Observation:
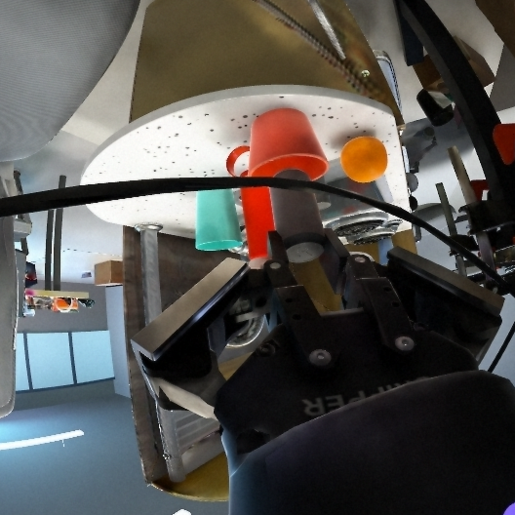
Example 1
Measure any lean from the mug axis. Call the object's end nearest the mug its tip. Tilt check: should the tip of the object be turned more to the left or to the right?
right
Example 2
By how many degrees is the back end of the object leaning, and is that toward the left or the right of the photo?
2°, toward the right.
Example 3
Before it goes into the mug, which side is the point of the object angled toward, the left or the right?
It's angled toward the left.
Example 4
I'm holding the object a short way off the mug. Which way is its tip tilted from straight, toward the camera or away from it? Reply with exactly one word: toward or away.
away
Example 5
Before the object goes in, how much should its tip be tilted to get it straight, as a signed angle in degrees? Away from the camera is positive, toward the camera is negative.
-21°
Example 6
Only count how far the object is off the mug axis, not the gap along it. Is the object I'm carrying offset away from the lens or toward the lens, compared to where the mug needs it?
It's offset toward the lens.
